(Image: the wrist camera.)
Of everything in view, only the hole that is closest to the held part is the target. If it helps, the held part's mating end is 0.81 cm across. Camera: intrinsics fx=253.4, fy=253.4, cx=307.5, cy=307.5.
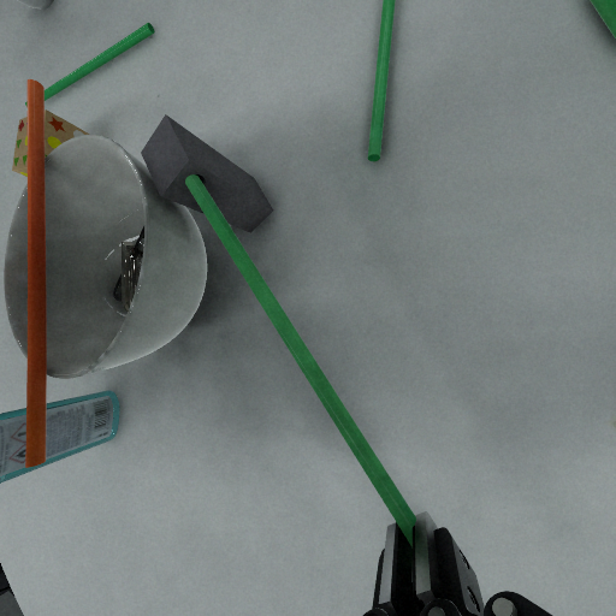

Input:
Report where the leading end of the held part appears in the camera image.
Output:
(192, 181)
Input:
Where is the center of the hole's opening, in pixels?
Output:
(196, 182)
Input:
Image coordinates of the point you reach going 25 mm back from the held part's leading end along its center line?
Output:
(214, 215)
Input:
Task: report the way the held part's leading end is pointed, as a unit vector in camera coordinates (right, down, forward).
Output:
[-0.54, -0.82, 0.17]
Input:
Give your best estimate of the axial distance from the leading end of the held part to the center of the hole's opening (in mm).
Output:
0.6
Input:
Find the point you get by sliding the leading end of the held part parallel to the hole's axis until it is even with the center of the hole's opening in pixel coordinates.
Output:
(192, 180)
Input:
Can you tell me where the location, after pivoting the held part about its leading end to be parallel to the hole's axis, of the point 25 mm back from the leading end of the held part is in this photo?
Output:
(209, 215)
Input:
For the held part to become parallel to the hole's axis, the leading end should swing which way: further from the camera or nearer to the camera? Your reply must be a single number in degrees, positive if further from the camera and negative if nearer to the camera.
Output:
4
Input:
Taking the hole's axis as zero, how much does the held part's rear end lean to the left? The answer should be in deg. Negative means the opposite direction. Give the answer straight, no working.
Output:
-5
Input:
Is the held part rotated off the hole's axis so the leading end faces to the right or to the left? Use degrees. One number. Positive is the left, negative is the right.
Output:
5
